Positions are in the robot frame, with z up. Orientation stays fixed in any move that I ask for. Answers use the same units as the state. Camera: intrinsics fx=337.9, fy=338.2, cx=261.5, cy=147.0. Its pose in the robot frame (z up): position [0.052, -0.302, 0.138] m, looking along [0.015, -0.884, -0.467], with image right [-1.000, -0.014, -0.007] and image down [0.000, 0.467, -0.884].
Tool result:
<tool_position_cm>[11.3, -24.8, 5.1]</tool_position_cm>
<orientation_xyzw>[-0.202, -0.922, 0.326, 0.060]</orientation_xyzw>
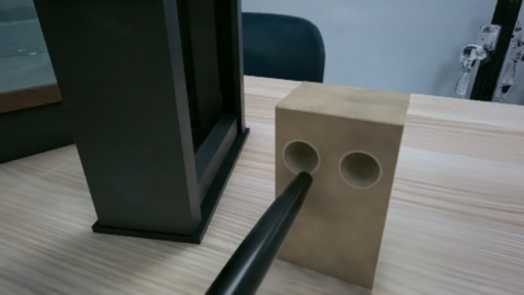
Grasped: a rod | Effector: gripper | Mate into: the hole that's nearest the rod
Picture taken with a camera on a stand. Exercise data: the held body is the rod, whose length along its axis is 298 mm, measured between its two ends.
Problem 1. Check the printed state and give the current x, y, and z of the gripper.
[11.3, -24.8, 5.1]
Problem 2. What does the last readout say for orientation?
[-0.202, -0.922, 0.326, 0.060]
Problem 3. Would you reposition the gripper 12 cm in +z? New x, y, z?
[11.3, -24.8, 17.1]
